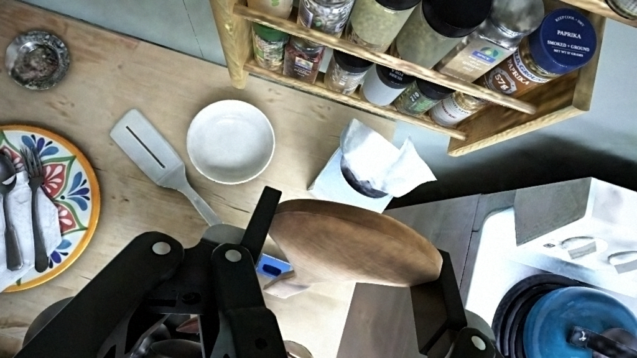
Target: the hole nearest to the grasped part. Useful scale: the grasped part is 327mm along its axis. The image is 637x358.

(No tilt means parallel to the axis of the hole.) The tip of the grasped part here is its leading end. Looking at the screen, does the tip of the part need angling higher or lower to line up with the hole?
Higher
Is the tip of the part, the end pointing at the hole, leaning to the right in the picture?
No
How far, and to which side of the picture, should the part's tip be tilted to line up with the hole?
5° to the right
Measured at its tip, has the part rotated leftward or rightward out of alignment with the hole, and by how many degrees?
Leftward, 5°
